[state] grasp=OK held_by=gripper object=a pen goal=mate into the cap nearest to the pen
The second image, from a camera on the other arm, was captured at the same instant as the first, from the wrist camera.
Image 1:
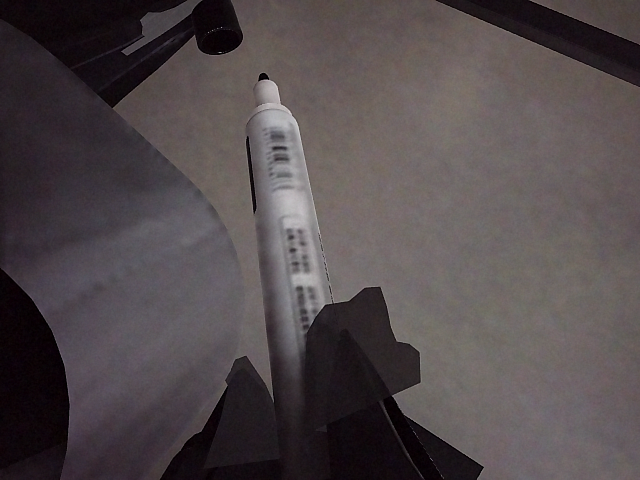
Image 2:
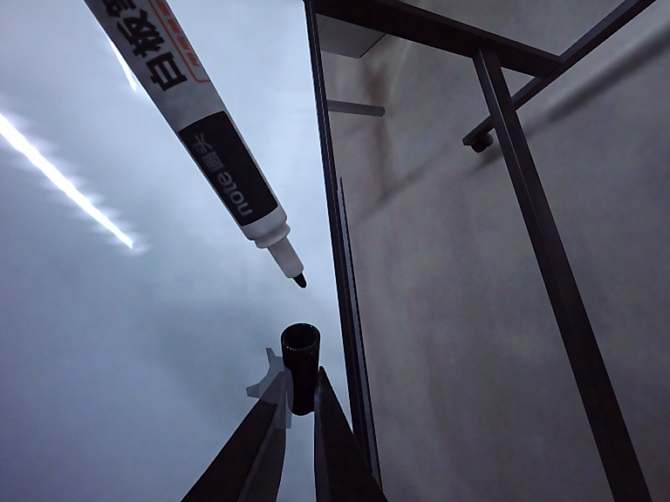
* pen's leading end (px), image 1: (263, 74)
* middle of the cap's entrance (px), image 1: (220, 42)
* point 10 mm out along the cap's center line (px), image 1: (228, 70)
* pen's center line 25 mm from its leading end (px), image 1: (271, 126)
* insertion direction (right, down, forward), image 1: [-0.28, -0.92, 0.26]
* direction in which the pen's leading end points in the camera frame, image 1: [-0.14, -0.73, 0.67]
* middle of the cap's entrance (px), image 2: (300, 335)
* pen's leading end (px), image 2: (304, 287)
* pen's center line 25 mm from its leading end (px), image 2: (270, 231)
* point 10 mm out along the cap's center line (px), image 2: (300, 313)
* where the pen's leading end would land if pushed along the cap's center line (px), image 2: (304, 318)
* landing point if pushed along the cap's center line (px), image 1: (250, 33)

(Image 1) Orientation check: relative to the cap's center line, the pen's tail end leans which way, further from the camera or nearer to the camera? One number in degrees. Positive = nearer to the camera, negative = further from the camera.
26

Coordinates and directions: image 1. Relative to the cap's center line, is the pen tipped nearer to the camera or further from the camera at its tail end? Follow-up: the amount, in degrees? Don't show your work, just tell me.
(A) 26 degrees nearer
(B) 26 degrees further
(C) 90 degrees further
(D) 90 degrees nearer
A

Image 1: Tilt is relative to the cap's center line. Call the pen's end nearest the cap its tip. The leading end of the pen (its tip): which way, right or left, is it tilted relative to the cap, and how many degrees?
Right, 5°

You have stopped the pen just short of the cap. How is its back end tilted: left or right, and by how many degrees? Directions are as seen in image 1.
Left, 5°

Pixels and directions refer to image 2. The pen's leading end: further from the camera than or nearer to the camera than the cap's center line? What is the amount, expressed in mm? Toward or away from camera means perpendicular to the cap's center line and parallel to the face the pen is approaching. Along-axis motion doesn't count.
9 mm further

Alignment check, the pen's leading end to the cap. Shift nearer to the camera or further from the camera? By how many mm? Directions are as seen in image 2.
9 mm nearer
